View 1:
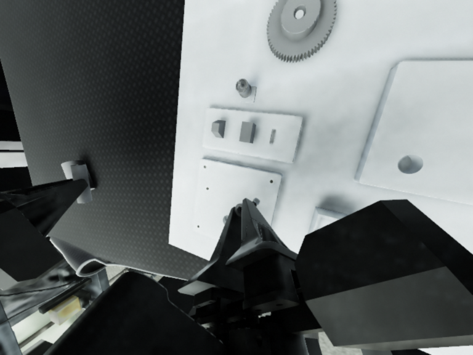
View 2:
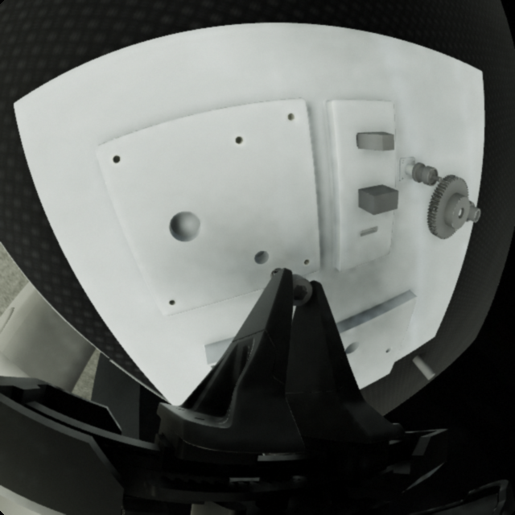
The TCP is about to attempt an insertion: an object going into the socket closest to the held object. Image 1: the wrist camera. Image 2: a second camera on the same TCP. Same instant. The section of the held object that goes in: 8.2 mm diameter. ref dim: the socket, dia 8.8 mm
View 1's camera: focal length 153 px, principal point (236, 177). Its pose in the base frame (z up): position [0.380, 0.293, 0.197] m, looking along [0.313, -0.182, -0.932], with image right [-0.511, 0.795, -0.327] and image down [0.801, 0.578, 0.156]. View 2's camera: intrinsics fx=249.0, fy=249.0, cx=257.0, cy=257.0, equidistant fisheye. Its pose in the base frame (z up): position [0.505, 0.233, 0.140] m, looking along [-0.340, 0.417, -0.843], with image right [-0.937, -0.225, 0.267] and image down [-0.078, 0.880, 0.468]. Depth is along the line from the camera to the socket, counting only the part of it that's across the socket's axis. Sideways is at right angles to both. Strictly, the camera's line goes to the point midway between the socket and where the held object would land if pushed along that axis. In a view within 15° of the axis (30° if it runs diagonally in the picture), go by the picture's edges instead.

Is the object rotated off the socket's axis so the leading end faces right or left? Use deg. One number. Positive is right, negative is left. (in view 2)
-8

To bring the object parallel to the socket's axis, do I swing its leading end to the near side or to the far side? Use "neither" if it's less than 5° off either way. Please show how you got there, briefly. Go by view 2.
Leading end at (277, 275)
20 mm back along its center line: (292, 287)
If it were straight, that would be at (291, 297)
The difference has a component of 6.9 px to the near side
At about 1.54 px/mm, that's 6.9 / 1.54 = 4.5 mm
Its back end leans asin(4.5 / 20) = 13° that way, so its leading end points to the far side
Answer: near side

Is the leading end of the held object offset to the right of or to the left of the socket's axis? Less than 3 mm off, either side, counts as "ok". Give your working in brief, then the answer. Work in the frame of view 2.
Leading end at (277, 275), socket at (261, 257)
Gap along the axis ≈ 20.6 mm
Pushed straight in, it lands at (266, 257)
Its miss has a component of 4.0 px right
Scale that way ≈ 1.66 px/mm
Offset = 4.0 / 1.66 = 2.4 mm
Answer: ok
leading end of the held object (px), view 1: (253, 205)
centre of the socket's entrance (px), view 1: (256, 201)
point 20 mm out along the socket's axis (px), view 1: (252, 206)
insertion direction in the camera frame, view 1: [0.33, -0.16, 0.93]
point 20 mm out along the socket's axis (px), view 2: (272, 275)
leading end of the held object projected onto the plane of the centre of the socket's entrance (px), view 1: (257, 199)

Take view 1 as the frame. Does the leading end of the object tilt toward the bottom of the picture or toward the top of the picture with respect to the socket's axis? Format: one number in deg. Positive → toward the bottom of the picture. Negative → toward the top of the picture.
6

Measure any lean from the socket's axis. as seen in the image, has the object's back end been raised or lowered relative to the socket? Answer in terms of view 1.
it's been raised.

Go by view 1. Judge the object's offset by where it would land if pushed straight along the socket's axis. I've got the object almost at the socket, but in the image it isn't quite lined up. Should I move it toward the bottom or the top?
bottom

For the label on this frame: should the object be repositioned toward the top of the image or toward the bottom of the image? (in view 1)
Bottom
